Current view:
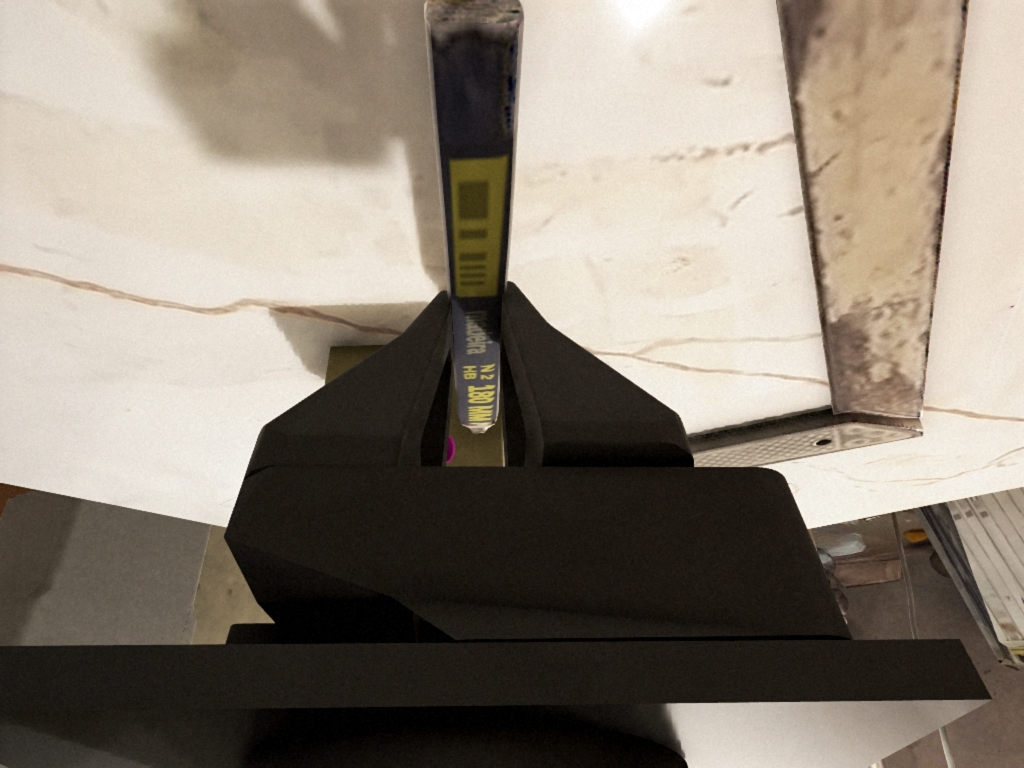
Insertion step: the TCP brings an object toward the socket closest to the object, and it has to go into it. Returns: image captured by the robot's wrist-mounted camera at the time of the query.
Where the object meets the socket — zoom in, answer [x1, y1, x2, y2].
[330, 330, 540, 540]
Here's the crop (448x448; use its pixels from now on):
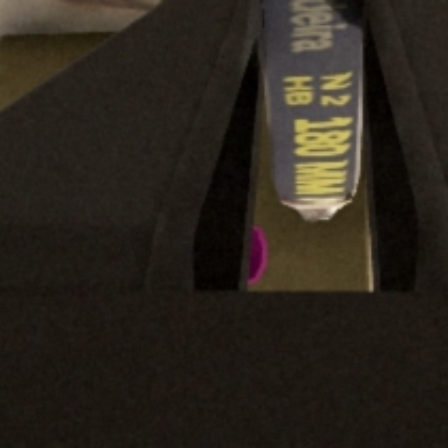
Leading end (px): (317, 216)
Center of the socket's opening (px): (214, 255)
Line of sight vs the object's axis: 22°
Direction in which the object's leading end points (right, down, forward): [-0.05, 0.45, 0.89]
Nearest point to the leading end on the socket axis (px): (207, 235)
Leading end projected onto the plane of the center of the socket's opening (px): (321, 236)
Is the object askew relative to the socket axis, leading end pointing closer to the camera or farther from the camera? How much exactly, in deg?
Farther, 4°
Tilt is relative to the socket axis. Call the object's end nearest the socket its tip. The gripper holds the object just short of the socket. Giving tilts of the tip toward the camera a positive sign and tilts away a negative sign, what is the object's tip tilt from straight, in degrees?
-4°
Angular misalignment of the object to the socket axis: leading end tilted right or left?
Left
